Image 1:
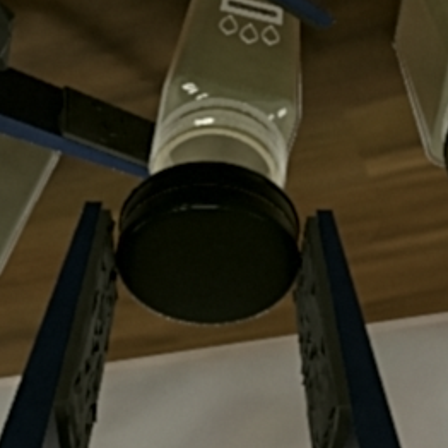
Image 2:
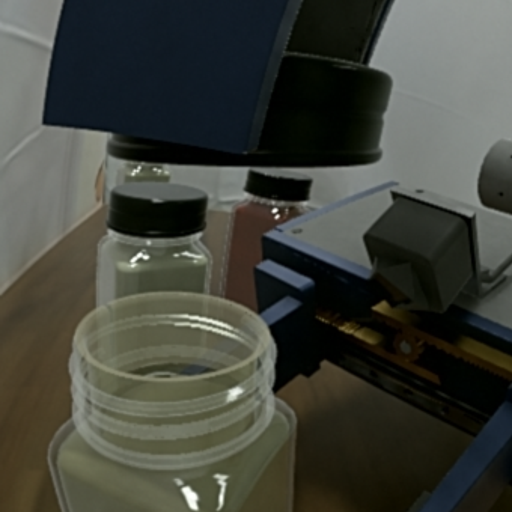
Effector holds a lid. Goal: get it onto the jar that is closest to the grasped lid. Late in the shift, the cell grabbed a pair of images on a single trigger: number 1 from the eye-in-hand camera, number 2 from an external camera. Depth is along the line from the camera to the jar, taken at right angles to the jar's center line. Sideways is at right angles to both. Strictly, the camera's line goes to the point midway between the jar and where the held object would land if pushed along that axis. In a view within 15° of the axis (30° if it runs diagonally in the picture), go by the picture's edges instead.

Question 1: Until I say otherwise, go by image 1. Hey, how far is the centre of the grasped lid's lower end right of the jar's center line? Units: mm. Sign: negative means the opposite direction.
0.2
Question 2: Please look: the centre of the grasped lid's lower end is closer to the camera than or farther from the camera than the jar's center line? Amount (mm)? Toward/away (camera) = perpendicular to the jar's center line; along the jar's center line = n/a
9.1 mm closer
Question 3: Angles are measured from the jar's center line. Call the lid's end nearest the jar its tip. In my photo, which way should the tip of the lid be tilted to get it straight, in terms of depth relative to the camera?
Away from the camera
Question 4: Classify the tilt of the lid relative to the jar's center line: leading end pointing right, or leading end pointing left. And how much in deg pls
4° left
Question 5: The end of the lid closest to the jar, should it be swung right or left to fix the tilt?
It should be swung right.
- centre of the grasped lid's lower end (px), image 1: [209, 229]
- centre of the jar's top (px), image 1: [215, 184]
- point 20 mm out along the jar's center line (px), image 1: [208, 231]
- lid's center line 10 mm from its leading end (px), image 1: [208, 261]
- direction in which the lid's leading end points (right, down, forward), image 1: [0.00, -0.67, 0.74]
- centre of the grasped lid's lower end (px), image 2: [244, 147]
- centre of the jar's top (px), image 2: [172, 328]
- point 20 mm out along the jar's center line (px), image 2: [183, 205]
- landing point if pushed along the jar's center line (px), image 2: [217, 341]
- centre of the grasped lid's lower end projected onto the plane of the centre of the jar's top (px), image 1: [220, 156]
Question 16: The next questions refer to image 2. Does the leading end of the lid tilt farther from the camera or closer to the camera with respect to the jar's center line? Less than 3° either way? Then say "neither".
neither
